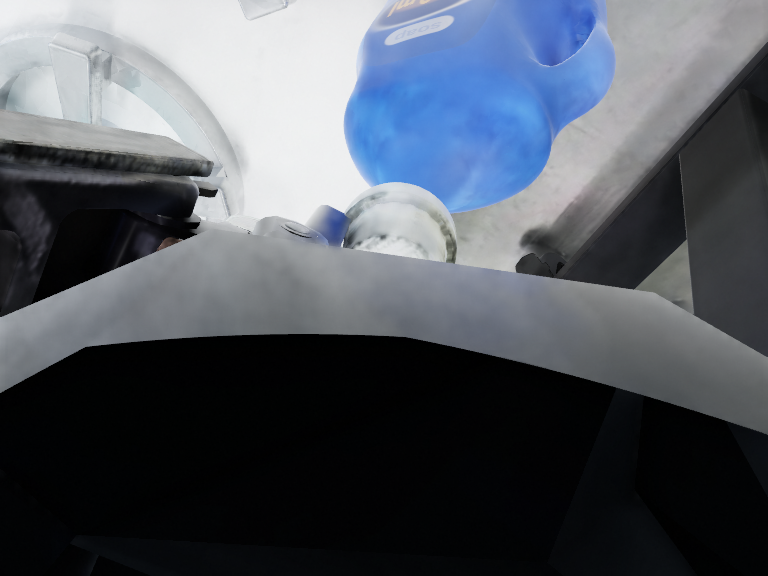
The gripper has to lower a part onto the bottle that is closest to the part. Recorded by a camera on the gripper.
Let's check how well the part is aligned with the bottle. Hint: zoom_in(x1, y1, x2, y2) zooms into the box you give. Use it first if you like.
zoom_in(250, 80, 500, 330)
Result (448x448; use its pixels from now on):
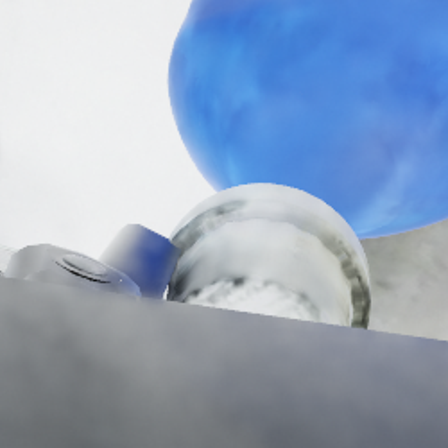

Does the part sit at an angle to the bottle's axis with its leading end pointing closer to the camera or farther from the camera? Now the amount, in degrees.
20.5 degrees farther

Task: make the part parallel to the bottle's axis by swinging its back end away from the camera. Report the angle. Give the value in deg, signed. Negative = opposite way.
20.5

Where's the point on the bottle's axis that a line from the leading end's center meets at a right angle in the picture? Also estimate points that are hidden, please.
(293, 292)

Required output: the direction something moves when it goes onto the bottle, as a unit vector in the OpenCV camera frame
[0.25, -0.65, 0.71]

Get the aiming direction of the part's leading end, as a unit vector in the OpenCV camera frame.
[0.08, -0.40, 0.91]

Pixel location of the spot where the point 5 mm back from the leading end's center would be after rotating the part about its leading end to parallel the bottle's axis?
(253, 311)

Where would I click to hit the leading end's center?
(263, 285)

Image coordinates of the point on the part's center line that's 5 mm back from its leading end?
(260, 300)

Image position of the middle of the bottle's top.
(335, 177)

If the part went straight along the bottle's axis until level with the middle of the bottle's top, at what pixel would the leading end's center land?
(309, 170)

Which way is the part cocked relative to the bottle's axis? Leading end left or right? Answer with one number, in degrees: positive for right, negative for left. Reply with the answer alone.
-4.0

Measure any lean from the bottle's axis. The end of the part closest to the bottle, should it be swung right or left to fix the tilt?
It should be swung right.

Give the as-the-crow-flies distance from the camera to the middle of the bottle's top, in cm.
18.0 cm

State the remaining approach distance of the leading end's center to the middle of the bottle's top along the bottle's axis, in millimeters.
25 mm
